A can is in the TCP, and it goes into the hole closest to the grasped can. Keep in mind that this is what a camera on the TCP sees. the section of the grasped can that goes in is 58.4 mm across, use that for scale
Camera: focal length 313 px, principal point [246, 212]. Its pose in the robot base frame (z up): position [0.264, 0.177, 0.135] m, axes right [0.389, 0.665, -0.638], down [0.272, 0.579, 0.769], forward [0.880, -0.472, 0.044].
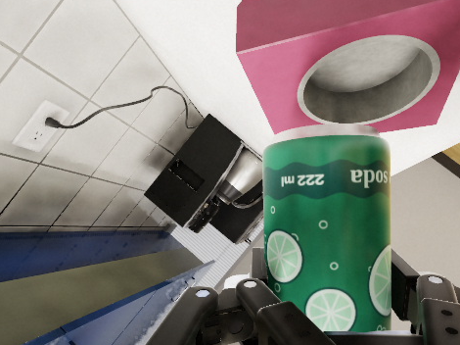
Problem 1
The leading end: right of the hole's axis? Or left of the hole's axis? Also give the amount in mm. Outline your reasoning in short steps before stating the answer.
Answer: Leading end at [323, 135], hole at [363, 89]
Gap along the axis ≈ 28.9 mm
Pushed straight in, it lands at [319, 84]
Its miss has a component of 43.8 px left
Scale that way ≈ 2.08 px/mm
Offset = 43.8 / 2.08 = 21.1 mm
So: 21.1 mm left

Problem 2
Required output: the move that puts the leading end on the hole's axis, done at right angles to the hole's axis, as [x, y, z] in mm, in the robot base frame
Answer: [12.4, 14.8, -13.9]

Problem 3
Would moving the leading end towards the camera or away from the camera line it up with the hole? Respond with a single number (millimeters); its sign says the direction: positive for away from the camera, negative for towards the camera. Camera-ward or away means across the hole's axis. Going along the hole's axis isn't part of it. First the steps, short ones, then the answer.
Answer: Leading end at [323, 135], hole at [363, 89]
Gap along the axis ≈ 28.9 mm
Pushed straight in, it lands at [319, 84]
Its miss has a component of 14.1 px towards the camera
Scale that way ≈ 1.26 px/mm
Offset = 14.1 / 1.26 = 11.2 mm
So: +11.2

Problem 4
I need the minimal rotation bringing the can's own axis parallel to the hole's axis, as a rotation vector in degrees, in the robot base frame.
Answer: [-6, -13, 12]

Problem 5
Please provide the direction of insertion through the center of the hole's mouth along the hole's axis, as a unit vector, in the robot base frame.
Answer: [0.00, -0.68, -0.73]

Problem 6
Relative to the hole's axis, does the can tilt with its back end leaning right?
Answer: no

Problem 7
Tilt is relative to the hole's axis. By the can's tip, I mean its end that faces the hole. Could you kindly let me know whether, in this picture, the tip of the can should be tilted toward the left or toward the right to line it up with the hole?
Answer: The tip should be tilted toward the left.

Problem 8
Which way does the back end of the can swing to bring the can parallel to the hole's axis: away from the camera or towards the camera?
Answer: towards

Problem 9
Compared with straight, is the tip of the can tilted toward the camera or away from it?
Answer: The tip is tilted 18° toward the camera.

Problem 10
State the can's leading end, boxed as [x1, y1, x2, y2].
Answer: [272, 122, 378, 144]

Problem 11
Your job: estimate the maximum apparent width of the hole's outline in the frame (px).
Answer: 133

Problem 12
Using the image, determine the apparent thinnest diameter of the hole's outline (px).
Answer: 75

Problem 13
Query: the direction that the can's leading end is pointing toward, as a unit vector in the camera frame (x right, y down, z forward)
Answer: [-0.02, -1.00, -0.03]

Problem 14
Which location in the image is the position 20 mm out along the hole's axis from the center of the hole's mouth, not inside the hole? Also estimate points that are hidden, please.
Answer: [367, 123]
